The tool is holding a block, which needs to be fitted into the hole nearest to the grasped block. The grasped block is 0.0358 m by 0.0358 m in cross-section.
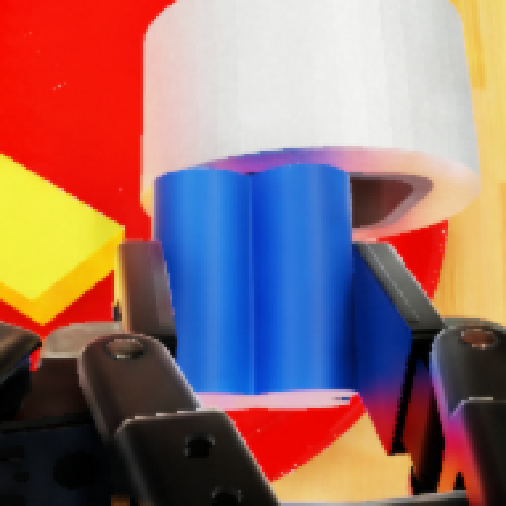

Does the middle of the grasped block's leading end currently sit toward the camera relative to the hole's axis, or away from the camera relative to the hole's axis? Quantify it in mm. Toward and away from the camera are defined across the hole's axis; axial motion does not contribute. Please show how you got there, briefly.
Leading end at [252, 195], hole at [312, 205]
Gap along the axis ≈ 4.8 mm
Pushed straight in, it lands at [251, 171]
Its miss has a component of 36.9 px toward the camera
Scale that way ≈ 1.44 px/mm
Offset = 36.9 / 1.44 = 25.6 mm
Answer: toward, 25.6 mm
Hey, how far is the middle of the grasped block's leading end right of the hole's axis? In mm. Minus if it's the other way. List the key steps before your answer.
Leading end at [252, 195], hole at [312, 205]
Gap along the axis ≈ 4.8 mm
Pushed straight in, it lands at [251, 171]
Its miss has a component of 58.9 px left
Scale that way ≈ 4.93 px/mm
Offset = 58.9 / 4.93 = 11.9 mm
Answer: -11.9
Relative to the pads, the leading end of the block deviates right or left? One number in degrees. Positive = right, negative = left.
1
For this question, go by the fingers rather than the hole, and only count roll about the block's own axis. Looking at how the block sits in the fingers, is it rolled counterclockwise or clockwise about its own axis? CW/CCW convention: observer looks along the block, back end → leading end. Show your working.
Across its leading end, its midline runs from [158, 198] to [346, 191]
Square in the fingers, that would run from [157, 193] to [343, 196]
So it's rolled about 11° counterclockwise
Answer: counterclockwise
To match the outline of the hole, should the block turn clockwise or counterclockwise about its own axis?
clockwise
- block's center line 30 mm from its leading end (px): [254, 353]
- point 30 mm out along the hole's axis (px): [315, 344]
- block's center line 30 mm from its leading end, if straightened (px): [253, 353]
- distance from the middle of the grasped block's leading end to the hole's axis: 28.3 mm
